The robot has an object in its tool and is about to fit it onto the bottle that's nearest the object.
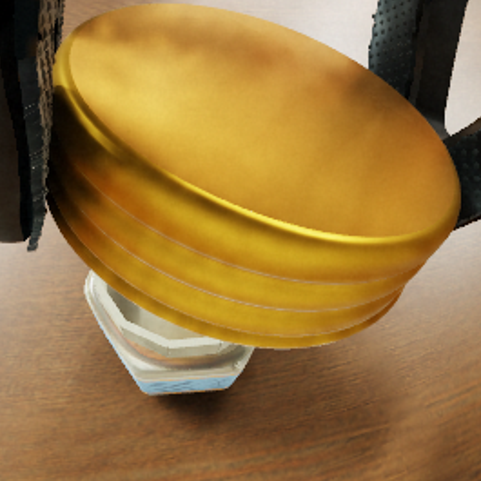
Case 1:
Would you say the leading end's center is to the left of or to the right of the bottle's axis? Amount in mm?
Right, 6 mm

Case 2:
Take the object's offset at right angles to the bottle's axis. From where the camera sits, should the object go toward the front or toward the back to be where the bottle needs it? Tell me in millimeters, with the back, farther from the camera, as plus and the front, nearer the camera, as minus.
+7 mm

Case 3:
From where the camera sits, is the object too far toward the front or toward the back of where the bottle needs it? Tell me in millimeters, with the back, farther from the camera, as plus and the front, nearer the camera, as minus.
-7 mm

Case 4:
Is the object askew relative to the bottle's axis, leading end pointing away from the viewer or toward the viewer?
Toward

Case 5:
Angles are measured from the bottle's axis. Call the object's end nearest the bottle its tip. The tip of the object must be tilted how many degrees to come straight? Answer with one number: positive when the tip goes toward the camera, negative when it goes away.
-16°

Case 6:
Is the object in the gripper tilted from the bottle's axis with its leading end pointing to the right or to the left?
Left

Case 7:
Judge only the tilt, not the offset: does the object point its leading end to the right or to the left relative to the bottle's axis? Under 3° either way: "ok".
Left

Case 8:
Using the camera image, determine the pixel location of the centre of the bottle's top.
[184, 256]

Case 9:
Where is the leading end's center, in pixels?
[240, 175]

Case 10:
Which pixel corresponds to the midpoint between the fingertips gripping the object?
[220, 198]

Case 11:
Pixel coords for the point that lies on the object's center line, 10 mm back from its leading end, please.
[273, 96]

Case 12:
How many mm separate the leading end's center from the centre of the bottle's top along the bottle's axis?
37 mm

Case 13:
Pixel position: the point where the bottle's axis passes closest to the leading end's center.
[192, 118]

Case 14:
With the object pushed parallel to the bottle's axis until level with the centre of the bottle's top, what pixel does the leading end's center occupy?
[212, 297]

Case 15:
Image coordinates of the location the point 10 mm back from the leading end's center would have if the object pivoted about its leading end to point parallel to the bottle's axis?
[254, 110]
